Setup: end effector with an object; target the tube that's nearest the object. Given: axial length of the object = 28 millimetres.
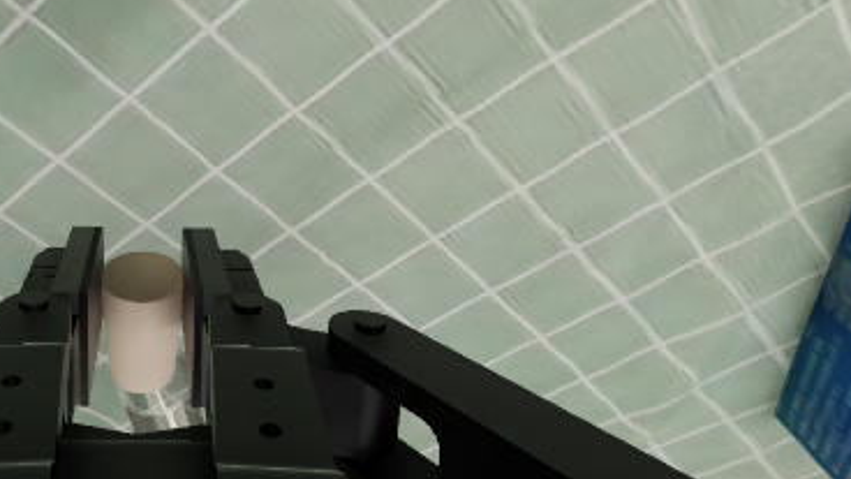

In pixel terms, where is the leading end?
(142, 370)

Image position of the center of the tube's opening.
(154, 376)

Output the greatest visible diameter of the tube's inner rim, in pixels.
72 px

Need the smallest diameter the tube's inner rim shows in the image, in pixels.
60 px

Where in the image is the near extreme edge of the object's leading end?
(152, 393)

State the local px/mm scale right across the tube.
4.2

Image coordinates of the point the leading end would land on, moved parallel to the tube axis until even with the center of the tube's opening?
(146, 380)

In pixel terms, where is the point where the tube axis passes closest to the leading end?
(150, 366)

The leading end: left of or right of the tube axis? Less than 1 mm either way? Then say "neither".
left

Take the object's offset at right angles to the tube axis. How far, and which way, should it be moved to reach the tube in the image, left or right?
2.2 mm right

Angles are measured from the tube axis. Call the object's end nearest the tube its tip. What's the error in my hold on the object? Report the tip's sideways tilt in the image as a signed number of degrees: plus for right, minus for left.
-16°

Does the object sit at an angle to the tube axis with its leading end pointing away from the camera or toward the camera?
toward
